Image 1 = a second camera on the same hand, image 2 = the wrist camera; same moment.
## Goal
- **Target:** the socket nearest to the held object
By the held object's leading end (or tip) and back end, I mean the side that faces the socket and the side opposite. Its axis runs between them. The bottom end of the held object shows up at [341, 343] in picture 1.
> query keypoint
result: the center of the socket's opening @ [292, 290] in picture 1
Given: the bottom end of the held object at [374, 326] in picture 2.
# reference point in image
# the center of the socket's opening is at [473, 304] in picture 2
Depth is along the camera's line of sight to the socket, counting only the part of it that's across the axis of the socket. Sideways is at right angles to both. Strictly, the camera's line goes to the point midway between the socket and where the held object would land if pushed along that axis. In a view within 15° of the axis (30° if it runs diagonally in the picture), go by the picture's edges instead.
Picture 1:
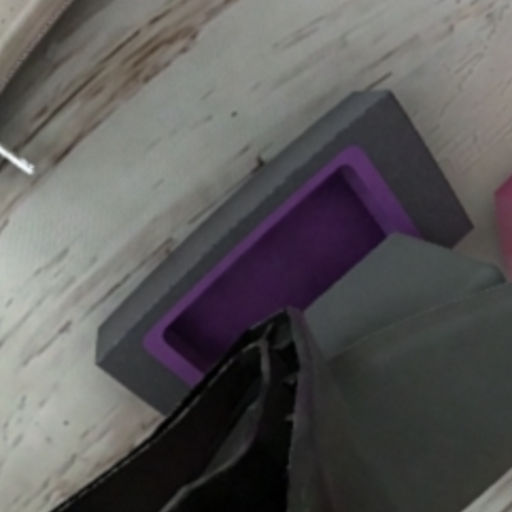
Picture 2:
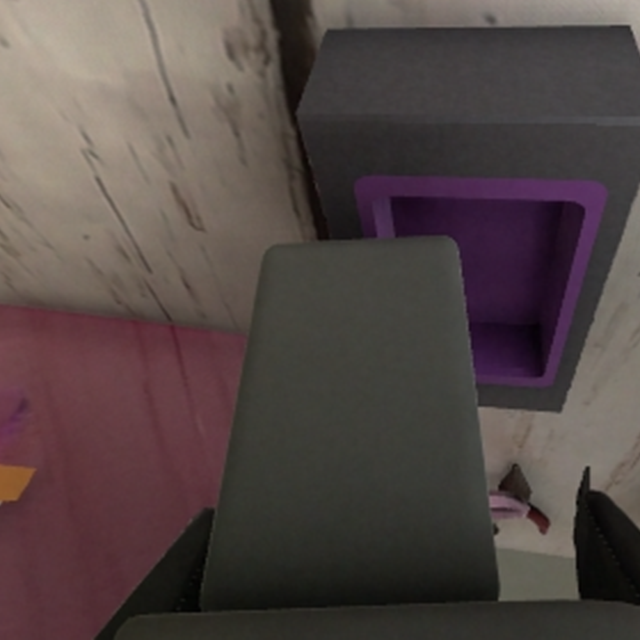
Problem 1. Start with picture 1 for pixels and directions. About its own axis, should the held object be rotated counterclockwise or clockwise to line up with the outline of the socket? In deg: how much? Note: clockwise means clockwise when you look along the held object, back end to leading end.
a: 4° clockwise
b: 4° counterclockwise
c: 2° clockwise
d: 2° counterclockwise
d

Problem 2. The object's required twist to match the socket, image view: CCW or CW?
CCW

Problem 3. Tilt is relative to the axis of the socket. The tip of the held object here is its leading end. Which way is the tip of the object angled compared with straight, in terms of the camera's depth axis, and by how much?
Away from the camera, 7°

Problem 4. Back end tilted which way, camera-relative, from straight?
Toward the camera.

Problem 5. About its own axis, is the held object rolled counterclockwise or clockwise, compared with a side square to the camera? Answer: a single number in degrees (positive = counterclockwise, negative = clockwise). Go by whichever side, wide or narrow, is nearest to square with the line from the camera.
-3

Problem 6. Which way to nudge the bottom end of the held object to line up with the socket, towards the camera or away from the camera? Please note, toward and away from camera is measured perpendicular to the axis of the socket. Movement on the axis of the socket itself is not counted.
Towards
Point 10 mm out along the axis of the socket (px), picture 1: [303, 303]
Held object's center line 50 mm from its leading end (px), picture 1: [416, 420]
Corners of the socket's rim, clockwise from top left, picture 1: [157, 336], [347, 159], [413, 252], [245, 408]
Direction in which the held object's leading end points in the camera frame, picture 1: [-0.31, -0.32, 0.90]
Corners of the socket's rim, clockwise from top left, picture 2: [370, 195], [588, 201], [543, 379], [400, 369]
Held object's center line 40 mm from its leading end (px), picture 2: [373, 547]
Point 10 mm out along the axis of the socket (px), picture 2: [472, 346]
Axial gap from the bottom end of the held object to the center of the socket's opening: 6.7 mm
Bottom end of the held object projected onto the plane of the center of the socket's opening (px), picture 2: [378, 299]
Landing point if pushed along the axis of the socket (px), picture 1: [333, 334]

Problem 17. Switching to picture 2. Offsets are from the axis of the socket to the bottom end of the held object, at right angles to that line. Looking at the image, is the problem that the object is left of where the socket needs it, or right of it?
It's left of it.

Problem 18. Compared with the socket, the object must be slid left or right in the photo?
Right

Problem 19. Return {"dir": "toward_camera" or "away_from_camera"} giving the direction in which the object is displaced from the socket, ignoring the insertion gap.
{"dir": "away_from_camera"}
